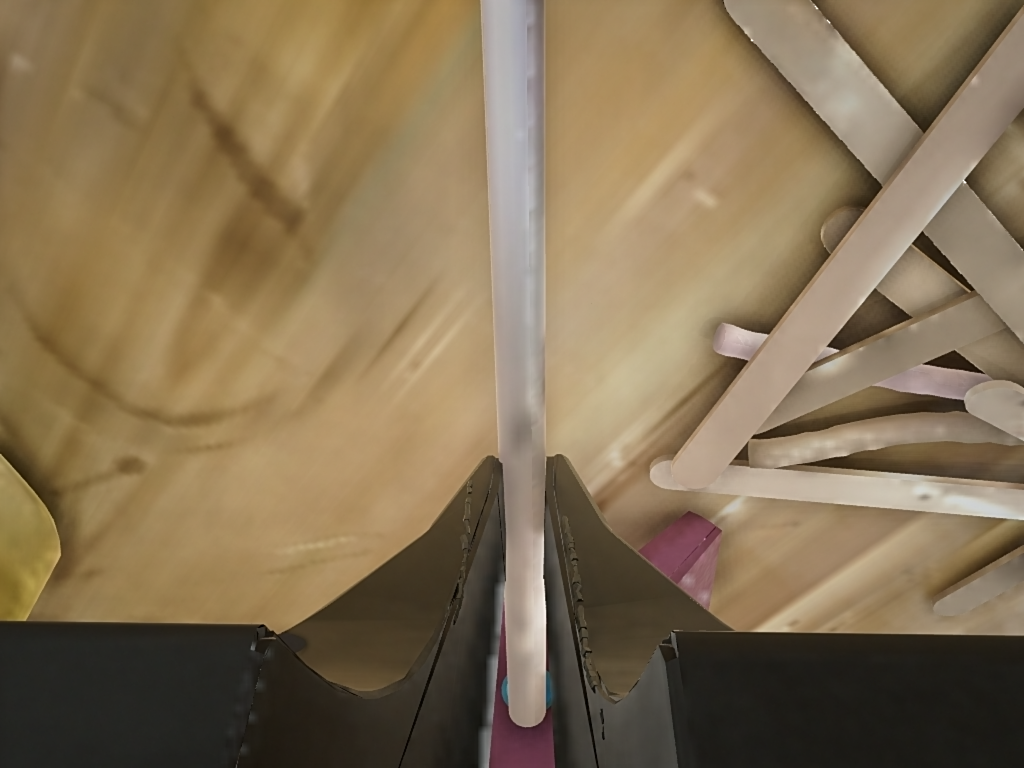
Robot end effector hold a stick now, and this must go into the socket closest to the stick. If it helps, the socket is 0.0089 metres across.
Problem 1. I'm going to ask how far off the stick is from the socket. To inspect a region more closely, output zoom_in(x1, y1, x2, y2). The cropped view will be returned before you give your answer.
zoom_in(410, 548, 630, 768)
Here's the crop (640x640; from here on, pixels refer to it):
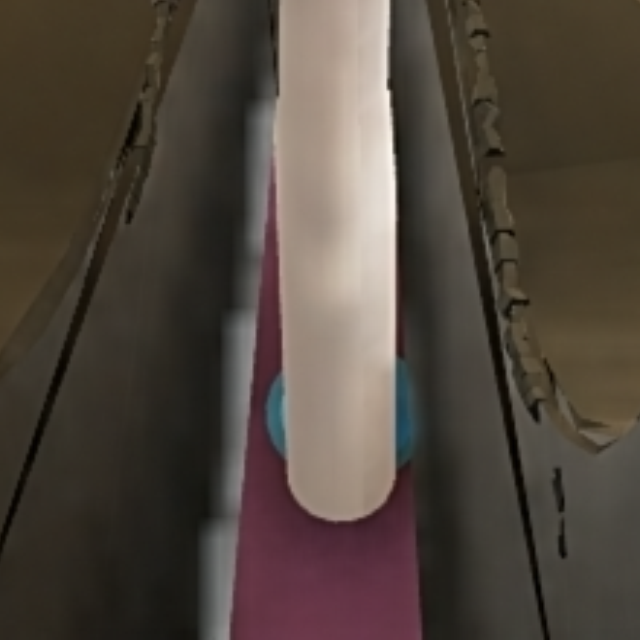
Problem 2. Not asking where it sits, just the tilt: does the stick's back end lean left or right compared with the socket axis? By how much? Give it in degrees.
right, 0.4 degrees
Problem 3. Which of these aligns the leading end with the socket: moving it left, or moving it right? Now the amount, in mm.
right, 0.5 mm
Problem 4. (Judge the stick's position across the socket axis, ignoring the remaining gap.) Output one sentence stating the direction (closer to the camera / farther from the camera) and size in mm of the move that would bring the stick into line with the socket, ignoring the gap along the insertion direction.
Move it 6.2 mm farther from the camera.
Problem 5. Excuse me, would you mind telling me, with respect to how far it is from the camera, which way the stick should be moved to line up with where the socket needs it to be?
Farther from the camera
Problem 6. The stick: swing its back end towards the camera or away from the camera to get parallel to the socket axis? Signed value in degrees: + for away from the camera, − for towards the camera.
-3.1
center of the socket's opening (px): [347, 411]
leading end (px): [341, 476]
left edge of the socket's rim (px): [280, 413]
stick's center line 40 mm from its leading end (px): [332, 56]
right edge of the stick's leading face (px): [395, 475]
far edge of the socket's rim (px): [345, 352]
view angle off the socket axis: 32.2 degrees
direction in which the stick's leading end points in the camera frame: [0.02, 0.80, 0.60]
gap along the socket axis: 2.3 mm
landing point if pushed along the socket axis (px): [341, 495]
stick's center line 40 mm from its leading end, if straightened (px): [328, 86]
